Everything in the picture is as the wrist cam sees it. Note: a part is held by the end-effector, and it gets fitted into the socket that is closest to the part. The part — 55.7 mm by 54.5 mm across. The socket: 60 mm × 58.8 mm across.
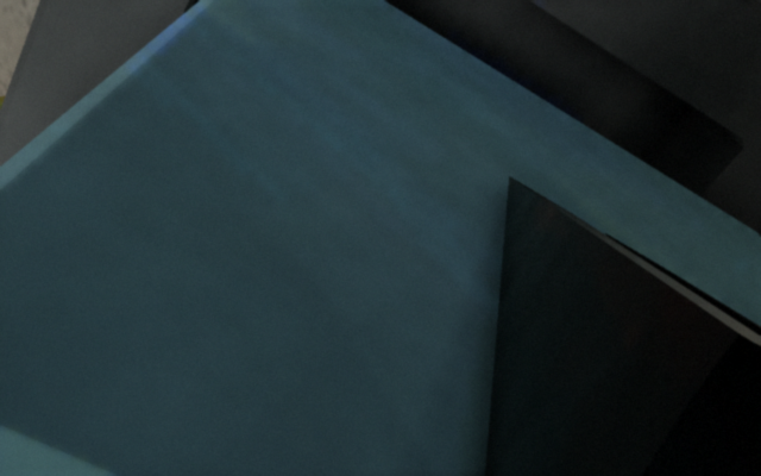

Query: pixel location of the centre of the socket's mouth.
(385, 225)
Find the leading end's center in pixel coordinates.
(390, 294)
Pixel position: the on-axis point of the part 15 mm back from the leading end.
(383, 385)
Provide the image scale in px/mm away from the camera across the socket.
7.3
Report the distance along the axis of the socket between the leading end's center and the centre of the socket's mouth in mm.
8 mm
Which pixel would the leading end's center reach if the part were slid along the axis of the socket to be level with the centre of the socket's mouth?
(387, 255)
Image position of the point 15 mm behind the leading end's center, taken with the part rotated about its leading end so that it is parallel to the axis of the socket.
(399, 389)
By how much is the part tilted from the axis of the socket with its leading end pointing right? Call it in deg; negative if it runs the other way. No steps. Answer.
+6
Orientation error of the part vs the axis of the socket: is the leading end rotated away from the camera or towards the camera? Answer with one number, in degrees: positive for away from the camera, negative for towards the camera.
+2
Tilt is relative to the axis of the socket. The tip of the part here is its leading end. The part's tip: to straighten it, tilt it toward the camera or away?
Toward, by 2°.
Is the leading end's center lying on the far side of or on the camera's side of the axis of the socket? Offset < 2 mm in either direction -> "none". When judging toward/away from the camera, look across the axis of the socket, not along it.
far side
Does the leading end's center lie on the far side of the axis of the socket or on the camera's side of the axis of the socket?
far side
